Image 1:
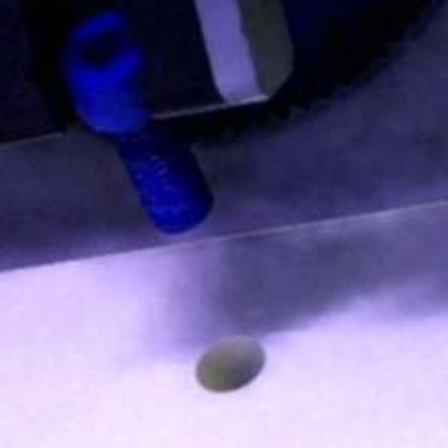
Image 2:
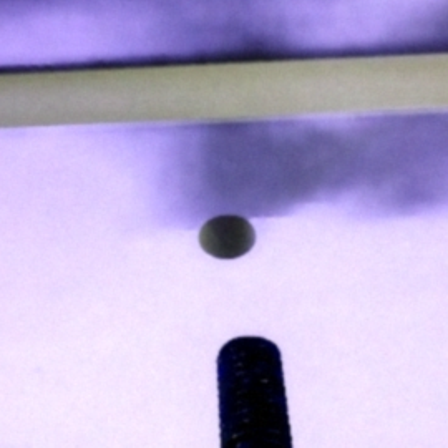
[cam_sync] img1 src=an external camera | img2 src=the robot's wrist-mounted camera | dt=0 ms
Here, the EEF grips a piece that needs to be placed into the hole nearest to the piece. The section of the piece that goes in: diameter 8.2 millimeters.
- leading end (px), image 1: (181, 209)
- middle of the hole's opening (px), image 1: (230, 364)
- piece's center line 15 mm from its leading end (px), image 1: (141, 125)
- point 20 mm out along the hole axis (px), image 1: (179, 255)
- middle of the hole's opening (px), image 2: (227, 237)
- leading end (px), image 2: (248, 354)
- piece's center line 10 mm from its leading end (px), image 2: (253, 425)
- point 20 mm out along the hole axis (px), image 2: (234, 340)
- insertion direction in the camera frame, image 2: [-0.02, -0.48, 0.88]
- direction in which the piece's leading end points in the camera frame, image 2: [0.00, -0.48, 0.88]
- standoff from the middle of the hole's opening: 25 mm
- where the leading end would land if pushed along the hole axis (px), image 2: (237, 223)
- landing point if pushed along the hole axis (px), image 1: (244, 344)
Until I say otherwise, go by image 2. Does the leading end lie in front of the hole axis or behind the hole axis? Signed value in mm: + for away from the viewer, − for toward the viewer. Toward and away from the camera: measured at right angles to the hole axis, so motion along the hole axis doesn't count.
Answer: -3
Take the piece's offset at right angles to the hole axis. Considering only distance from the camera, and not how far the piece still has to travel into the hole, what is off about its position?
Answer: It is too close to the camera
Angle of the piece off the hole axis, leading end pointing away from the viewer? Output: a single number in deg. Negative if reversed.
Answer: 0
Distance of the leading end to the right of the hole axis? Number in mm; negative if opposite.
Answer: +2
